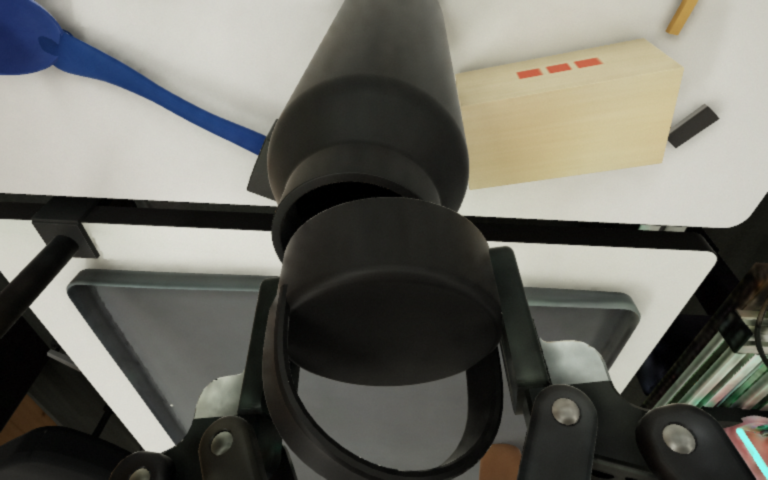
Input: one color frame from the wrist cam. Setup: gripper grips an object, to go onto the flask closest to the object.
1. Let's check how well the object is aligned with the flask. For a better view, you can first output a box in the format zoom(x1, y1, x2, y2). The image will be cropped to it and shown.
zoom(190, 30, 640, 480)
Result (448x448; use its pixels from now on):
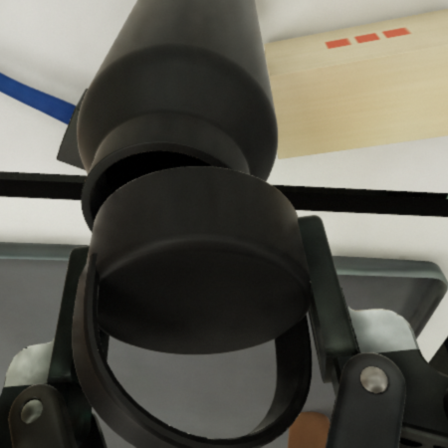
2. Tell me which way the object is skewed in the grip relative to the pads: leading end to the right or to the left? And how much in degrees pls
0°
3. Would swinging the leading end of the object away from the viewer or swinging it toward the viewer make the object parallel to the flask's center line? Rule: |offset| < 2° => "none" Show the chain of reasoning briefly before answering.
If it were straight, the object would be seen about 45° from end-on
It's seen about 53° from end-on
Its rear end leans 53 - 45 = 8° away from the viewer, so its leading end points toward the viewer
So: away
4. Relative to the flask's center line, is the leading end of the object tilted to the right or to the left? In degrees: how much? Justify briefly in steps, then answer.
Leading end at [196, 238]
50 mm back along its center line: [200, 421]
If it were straight, that would be at [185, 409]
The difference has a component of 17.8 px to the right
At about 4.68 px/mm, that's 17.8 / 4.68 = 3.8 mm
Its rear end leans asin(3.8 / 50) = 4° that way, so its leading end points to the left
So: left, 4°
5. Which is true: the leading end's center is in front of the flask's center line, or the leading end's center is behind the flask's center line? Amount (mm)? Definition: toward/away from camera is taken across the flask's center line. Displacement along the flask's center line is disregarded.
behind, 1.8 mm
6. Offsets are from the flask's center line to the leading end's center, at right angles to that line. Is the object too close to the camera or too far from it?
Too far
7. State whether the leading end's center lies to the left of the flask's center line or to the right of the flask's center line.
right
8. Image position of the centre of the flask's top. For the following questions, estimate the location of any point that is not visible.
[166, 215]
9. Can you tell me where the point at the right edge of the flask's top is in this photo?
[251, 224]
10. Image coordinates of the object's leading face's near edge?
[209, 164]
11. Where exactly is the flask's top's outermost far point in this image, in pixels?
[161, 271]
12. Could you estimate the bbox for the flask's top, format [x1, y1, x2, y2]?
[82, 141, 252, 271]
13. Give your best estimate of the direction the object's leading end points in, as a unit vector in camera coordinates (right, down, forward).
[-0.01, -0.76, 0.66]
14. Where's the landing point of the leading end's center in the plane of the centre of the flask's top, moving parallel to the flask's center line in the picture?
[197, 223]
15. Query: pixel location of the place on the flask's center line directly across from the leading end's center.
[163, 230]
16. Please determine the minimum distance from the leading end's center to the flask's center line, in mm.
10.0 mm
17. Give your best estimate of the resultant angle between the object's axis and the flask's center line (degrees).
9°
